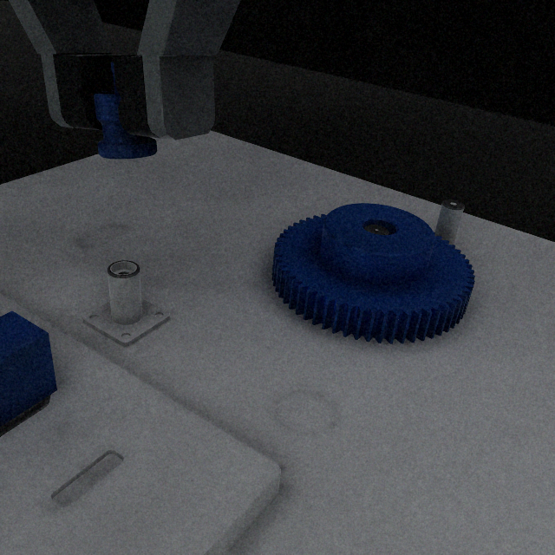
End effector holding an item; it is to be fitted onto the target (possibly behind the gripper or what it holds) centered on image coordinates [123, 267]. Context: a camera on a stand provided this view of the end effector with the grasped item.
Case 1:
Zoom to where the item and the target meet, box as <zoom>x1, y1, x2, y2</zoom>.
<zoom>20, 80, 220, 280</zoom>
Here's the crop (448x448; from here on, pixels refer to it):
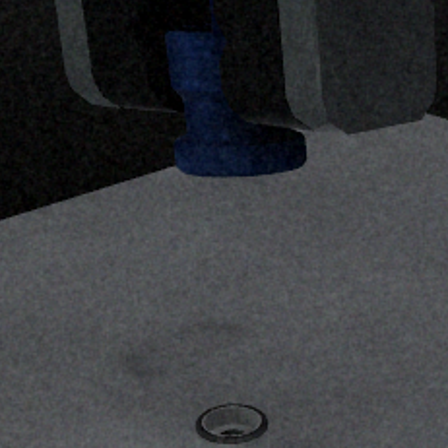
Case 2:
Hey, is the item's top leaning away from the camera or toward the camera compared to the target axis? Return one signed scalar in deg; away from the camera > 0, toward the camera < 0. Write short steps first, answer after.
Bottom at (242, 166)
10 mm back along its center line: (232, 75)
If it were straight, that would be at (237, 79)
The difference has a component of 5.4 px away from the camera
At about 2.83 px/mm, that's 5.4 / 2.83 = 1.9 mm
Its top leans asin(1.9 / 10) = 11° that way, so its bottom points toward the camera
Final answer: 11
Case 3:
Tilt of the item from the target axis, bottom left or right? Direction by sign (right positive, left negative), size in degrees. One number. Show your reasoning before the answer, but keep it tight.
Bottom at (242, 166)
10 mm back along its center line: (232, 75)
If it were straight, that would be at (237, 79)
The difference has a component of 4.8 px left
At about 9.4 px/mm, that's 4.8 / 9.4 = 0.5 mm
Its top leans asin(0.5 / 10) = 3° that way, so its bottom points right
Final answer: 3
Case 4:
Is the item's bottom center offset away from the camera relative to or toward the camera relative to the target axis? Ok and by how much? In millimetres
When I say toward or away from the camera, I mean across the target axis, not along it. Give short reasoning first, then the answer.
Bottom at (242, 166), target at (232, 420)
Gap along the axis ≈ 27.2 mm
Pushed straight on, it lands at (254, 376)
Its miss has a component of 43.7 px away from the camera
Scale that way ≈ 4.2 px/mm
Offset = 43.7 / 4.2 = 10.4 mm
Final answer: away, 10.4 mm
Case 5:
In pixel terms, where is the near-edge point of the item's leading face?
(243, 178)
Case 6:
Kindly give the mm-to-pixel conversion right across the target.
8.8
